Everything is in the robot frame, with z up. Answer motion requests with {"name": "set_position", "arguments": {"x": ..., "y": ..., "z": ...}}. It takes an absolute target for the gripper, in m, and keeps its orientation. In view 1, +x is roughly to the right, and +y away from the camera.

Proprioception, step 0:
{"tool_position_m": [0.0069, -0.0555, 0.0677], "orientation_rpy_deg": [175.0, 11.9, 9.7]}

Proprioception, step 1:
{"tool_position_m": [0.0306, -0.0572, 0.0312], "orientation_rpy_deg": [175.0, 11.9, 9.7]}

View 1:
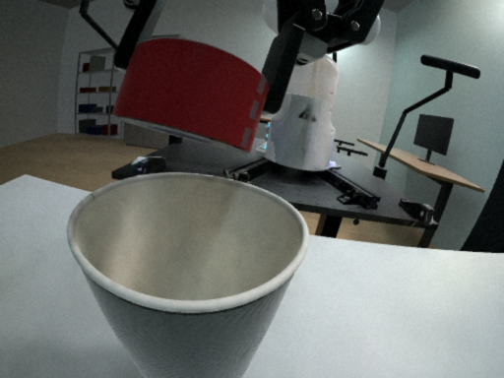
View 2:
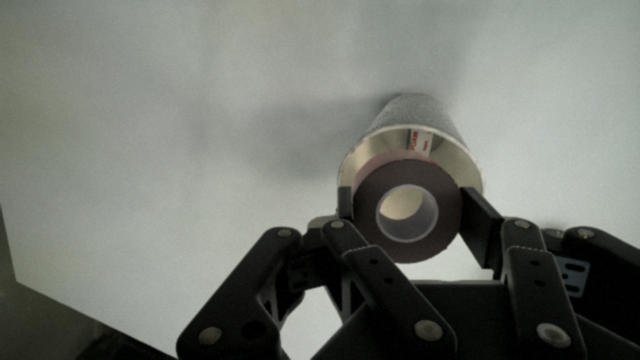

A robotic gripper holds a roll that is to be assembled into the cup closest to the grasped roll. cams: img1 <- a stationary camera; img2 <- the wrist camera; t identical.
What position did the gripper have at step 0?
[0.0069, -0.0555, 0.0677]
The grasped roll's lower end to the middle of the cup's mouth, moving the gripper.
{"name": "set_position", "arguments": {"x": 0.0363, "y": -0.0667, "z": 0.0052}}
